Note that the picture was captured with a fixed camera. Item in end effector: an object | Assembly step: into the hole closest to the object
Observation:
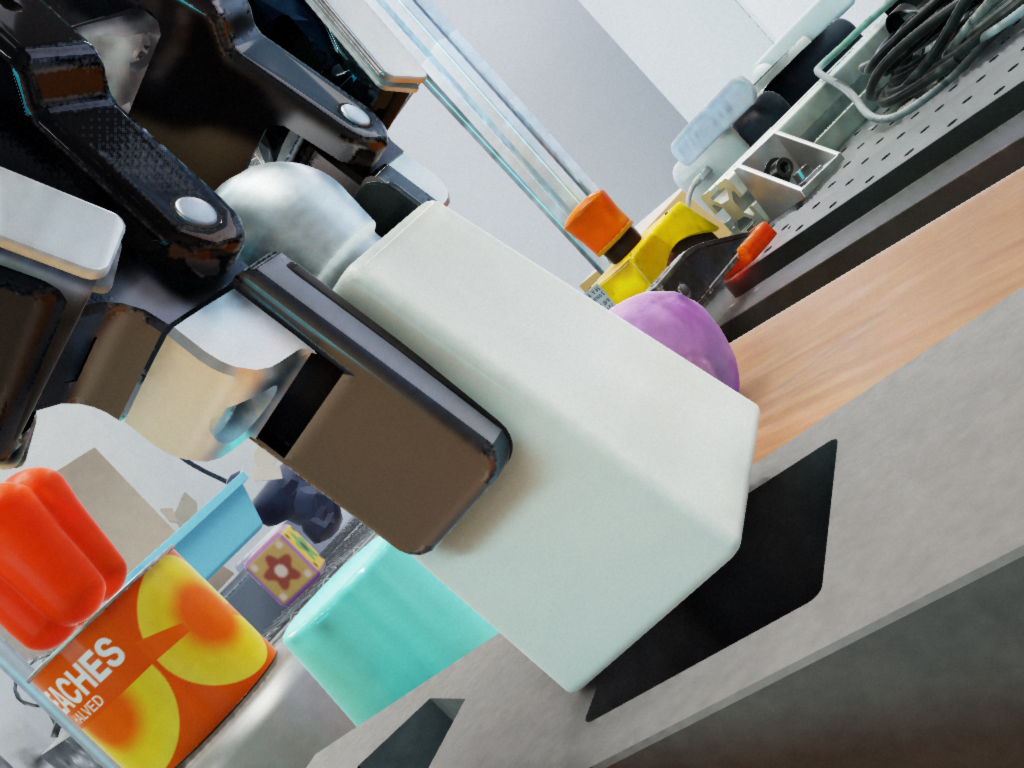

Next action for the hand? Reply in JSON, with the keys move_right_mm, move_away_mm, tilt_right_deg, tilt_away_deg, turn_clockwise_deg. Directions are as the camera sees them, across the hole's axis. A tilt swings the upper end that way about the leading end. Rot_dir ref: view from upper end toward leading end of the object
{"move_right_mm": 1.9, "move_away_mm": -7.5, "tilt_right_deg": 10, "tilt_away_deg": -2, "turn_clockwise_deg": 0}
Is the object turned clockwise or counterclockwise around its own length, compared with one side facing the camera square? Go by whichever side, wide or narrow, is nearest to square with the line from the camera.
clockwise
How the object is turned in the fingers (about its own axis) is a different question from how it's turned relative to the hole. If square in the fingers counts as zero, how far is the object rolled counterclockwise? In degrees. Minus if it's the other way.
1
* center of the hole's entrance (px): (716,574)
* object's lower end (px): (672,547)
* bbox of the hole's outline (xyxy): [582, 435, 838, 726]
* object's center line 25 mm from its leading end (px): (529,441)
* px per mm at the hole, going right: 7.6
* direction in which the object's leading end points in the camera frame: [0.80, 0.60, 0.06]
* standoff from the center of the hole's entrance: 4.3 mm
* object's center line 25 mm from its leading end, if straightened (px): (549,419)
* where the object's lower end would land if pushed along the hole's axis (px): (692,569)
